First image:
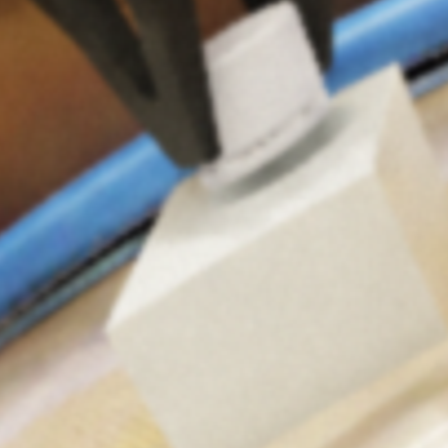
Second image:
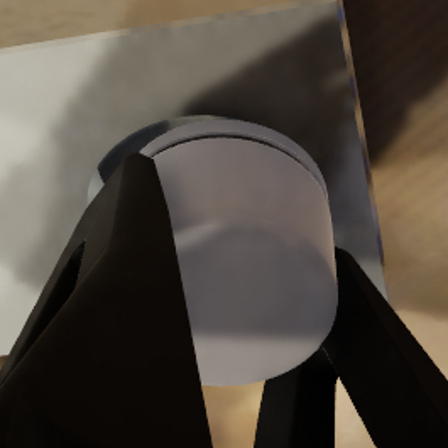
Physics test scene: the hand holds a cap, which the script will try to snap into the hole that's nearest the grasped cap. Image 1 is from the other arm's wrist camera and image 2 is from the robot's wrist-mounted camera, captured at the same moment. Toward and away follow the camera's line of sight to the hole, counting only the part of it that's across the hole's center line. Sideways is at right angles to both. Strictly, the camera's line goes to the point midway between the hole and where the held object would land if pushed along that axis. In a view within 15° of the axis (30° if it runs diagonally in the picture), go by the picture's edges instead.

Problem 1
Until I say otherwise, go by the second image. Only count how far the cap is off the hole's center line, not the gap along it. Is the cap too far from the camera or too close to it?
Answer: Too close to the camera, by 3.6 mm.

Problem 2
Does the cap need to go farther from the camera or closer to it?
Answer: Farther from the camera, by 3.6 mm.

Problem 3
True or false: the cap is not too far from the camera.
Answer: True

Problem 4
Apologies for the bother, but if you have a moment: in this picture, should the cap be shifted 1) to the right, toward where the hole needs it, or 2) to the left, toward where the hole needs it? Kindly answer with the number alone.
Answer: 2

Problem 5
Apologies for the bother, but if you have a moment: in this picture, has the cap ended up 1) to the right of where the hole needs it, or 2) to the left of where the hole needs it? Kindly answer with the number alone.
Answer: 1
